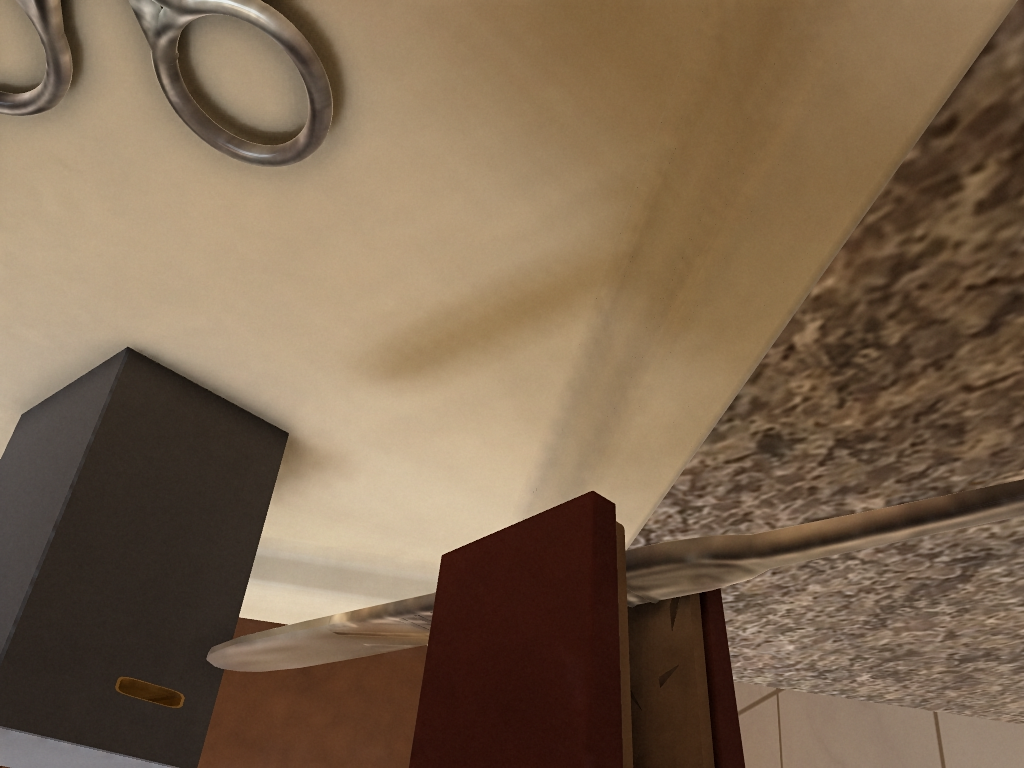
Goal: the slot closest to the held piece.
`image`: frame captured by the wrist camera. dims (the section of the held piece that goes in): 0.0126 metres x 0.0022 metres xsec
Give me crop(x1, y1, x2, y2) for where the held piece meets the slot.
crop(0, 268, 500, 768)
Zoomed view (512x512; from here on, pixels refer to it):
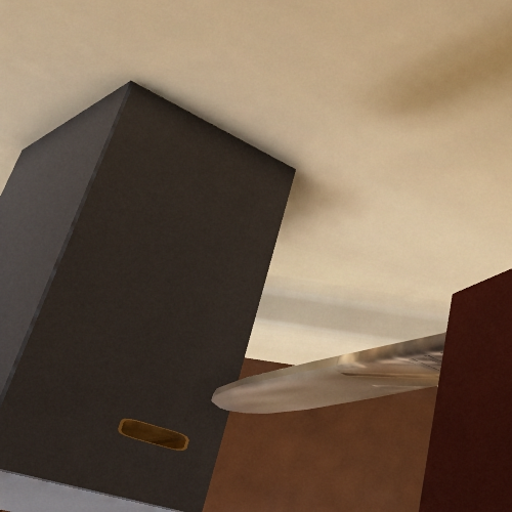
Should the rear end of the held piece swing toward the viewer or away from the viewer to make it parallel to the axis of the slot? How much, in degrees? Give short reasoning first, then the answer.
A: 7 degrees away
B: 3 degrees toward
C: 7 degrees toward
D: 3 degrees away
Leading end at (224, 404)
50 mm back along its center line: (412, 366)
If it were straight, that would be at (428, 366)
The difference has a component of 15.7 px toward the viewer
At about 5.45 px/mm, that's 15.7 / 5.45 = 2.9 mm
Its rear end leans asin(2.9 / 50) = 3° that way, so its leading end points away from the viewer
=> D
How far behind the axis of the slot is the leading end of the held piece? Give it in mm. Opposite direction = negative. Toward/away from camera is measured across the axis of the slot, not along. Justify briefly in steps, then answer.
Leading end at (224, 404), slot at (154, 434)
Gap along the axis ≈ 31.9 mm
Pushed straight in, it lands at (131, 421)
Its miss has a component of 22.9 px toward the viewer
Scale that way ≈ 5.1 px/mm
Offset = 22.9 / 5.1 = 4.5 mm
=> -4.5
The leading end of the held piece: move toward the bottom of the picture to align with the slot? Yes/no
Yes
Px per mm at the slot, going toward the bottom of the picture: 5.4
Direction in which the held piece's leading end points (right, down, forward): [-0.71, 0.30, 0.63]
